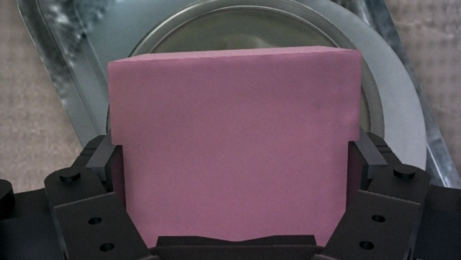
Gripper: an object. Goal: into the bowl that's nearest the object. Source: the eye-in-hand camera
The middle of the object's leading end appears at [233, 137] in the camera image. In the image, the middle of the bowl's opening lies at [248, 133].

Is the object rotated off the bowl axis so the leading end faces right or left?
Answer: Right

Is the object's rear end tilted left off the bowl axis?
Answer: Yes
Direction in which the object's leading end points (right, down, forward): [0.00, -0.20, 0.98]

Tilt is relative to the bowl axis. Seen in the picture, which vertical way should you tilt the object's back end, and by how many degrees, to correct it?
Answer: Up, 9.3°

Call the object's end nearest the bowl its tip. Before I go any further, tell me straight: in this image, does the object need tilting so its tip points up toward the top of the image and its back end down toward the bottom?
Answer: No

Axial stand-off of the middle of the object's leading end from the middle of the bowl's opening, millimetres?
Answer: Hard to tell from nearly end-on: probably 30 to 54 mm. A look from the side would settle it.
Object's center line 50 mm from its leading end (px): [235, 173]
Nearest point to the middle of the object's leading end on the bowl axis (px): [257, 137]

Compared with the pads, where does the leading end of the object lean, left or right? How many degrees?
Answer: Left, 0.8°
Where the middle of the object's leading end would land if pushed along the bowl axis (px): [227, 133]
